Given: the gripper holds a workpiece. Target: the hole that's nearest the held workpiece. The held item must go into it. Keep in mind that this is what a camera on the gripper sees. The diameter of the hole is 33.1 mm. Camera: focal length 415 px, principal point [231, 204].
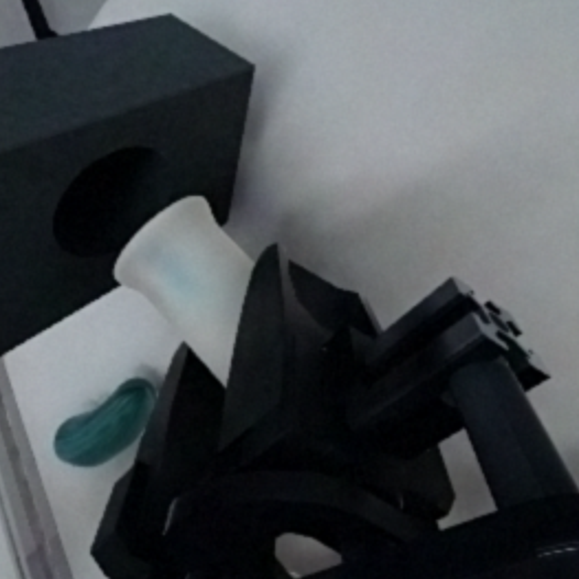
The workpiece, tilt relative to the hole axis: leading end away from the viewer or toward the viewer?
Toward

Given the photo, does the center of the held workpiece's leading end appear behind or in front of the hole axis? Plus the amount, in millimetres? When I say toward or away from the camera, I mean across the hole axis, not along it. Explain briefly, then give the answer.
Leading end at [160, 237], hole at [119, 205]
Gap along the axis ≈ 9.4 mm
Pushed straight in, it lands at [139, 215]
Its miss has a component of 21.2 px away from the viewer
Scale that way ≈ 2.38 px/mm
Offset = 21.2 / 2.38 = 8.9 mm
Answer: Behind, 8.9 mm

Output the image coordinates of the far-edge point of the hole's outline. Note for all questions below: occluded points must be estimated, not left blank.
[145, 231]

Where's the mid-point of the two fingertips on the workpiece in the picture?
[262, 312]

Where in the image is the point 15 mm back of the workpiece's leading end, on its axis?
[200, 280]

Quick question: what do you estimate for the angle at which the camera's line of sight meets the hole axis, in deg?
52 degrees

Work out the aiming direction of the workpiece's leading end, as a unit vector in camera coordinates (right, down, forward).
[-0.69, -0.68, 0.25]

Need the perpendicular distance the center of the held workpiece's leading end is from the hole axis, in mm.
9.1 mm
